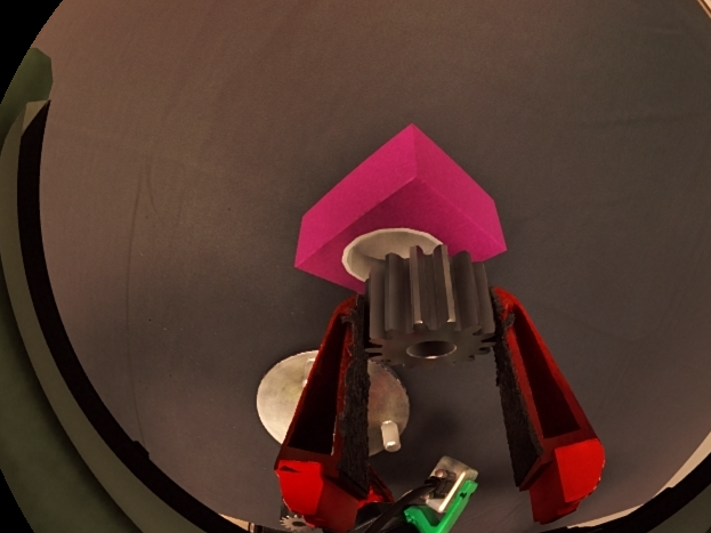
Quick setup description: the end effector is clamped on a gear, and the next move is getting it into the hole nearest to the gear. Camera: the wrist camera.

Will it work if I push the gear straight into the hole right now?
No. Tilt the gear's rear end 4° away from the camera, pivoting on its leading end. Shift the gear 12.1 mm left and 29.5 mm away from the camera. Then push it straight in.
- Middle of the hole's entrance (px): (394, 261)
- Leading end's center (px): (426, 281)
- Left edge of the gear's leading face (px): (366, 284)
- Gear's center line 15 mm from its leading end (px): (429, 320)
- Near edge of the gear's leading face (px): (427, 243)
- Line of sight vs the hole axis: 57°
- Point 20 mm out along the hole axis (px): (396, 299)
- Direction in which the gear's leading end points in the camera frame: [-0.06, -0.85, 0.53]
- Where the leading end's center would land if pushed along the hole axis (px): (420, 219)
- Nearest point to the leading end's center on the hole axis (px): (397, 316)
